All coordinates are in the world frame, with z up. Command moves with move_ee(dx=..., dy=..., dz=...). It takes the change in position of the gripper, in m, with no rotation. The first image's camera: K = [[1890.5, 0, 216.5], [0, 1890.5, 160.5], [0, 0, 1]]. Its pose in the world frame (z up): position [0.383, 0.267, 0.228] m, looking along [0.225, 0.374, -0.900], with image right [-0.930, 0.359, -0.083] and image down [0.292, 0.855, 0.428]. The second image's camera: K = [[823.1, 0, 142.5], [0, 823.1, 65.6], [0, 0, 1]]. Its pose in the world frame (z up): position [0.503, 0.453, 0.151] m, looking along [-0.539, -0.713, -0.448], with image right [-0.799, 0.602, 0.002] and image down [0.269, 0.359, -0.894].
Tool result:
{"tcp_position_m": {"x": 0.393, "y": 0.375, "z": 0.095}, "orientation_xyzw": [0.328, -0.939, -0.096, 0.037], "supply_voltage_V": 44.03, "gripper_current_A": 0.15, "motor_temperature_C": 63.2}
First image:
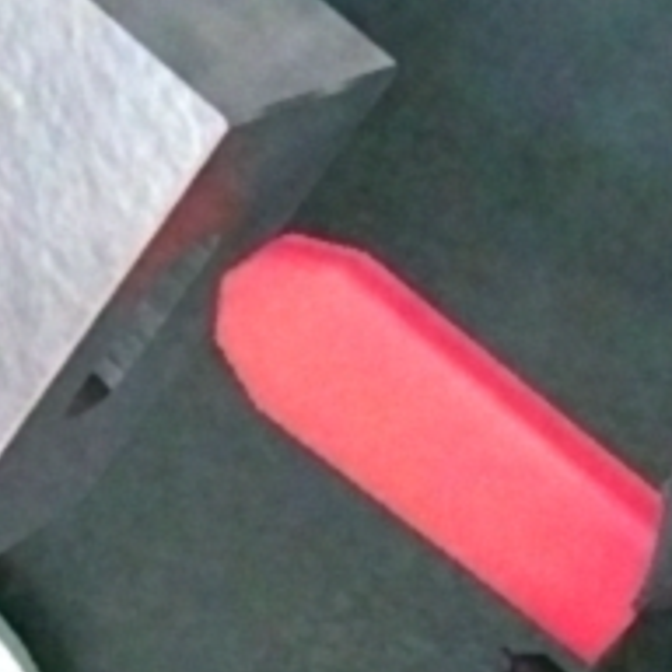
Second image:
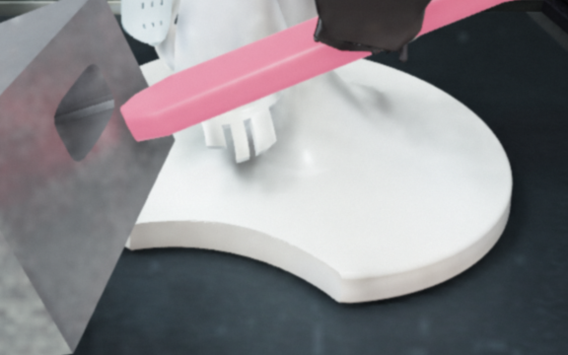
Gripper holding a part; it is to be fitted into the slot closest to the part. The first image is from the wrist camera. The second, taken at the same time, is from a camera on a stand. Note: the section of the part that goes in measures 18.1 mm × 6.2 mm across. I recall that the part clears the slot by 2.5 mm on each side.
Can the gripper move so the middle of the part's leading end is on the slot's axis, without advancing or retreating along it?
move_ee(dx=0.008, dy=0.002, dz=0.006)
